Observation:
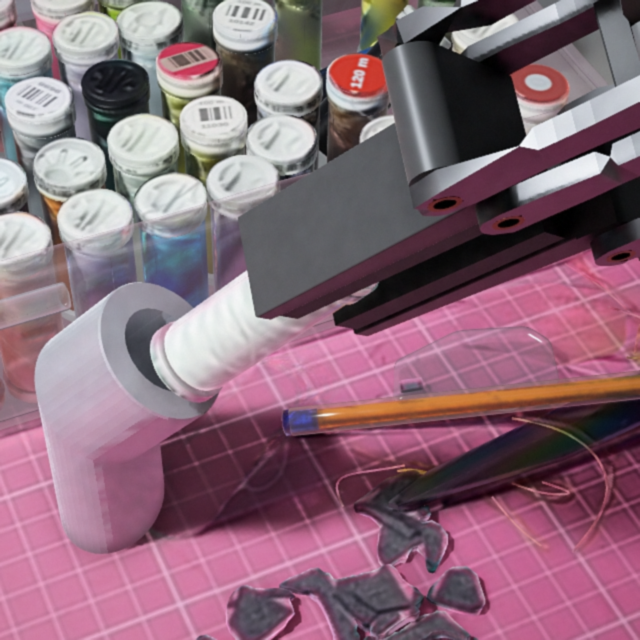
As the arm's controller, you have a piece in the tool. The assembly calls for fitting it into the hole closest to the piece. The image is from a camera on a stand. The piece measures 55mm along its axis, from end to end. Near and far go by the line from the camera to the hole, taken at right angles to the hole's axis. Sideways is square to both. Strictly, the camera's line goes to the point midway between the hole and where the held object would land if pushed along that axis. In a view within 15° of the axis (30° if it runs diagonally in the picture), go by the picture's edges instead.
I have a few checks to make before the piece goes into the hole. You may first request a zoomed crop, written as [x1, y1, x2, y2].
[60, 300, 280, 520]
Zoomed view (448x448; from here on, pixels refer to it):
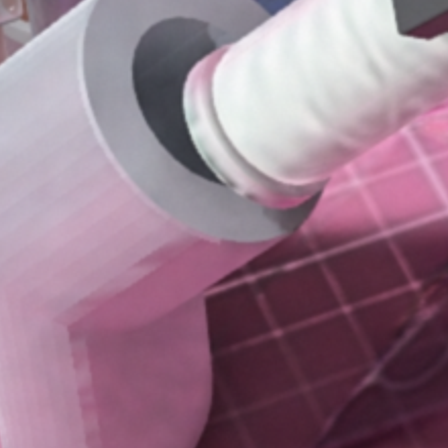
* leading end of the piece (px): [247, 134]
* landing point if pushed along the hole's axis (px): [230, 146]
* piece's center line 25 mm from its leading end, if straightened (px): [385, 41]
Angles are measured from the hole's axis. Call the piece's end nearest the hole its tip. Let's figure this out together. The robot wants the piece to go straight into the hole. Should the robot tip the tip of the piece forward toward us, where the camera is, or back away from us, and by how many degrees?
Back away from us, 4 degrees.
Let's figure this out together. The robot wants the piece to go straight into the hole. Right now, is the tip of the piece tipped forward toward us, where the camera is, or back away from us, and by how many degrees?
Forward toward us, 4 degrees.
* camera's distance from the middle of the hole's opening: 34.8 cm
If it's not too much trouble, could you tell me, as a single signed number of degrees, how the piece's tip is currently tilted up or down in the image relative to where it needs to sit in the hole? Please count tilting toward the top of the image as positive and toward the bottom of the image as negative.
-2°
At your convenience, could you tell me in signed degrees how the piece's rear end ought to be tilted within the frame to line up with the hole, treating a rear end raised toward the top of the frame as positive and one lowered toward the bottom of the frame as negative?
-2°
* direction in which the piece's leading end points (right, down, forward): [-0.68, 0.48, 0.55]
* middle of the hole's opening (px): [210, 101]
